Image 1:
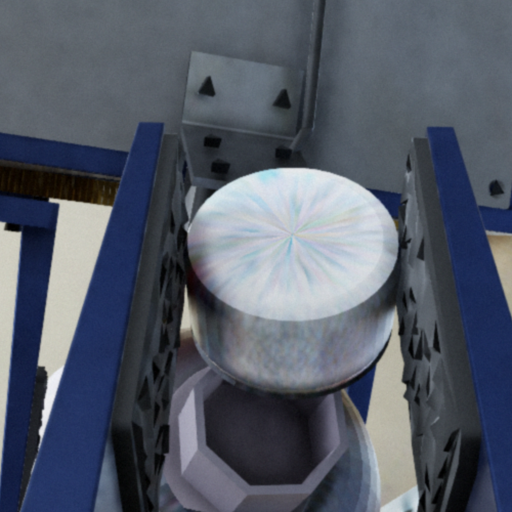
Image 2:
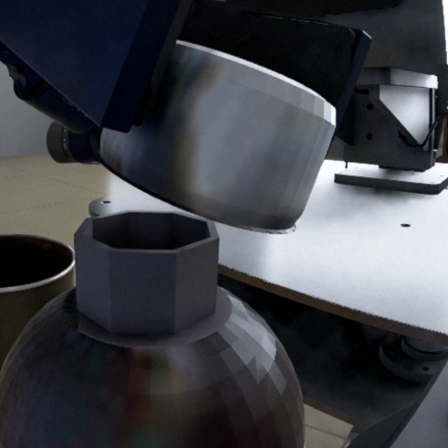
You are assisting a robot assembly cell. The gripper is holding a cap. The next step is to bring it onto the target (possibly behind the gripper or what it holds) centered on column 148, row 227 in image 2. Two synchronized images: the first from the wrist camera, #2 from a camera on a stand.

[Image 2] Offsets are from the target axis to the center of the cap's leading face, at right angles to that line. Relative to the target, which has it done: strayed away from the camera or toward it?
toward

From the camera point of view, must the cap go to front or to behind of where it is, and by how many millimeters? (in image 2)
To behind, 10.9 mm

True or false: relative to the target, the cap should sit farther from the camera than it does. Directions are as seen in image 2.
True

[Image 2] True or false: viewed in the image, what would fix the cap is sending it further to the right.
False

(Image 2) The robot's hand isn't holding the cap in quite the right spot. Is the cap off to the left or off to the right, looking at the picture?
It's off to the right.

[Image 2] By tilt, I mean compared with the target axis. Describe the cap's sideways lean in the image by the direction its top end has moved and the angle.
Right, 20°

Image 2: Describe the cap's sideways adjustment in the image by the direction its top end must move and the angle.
Left, 20°
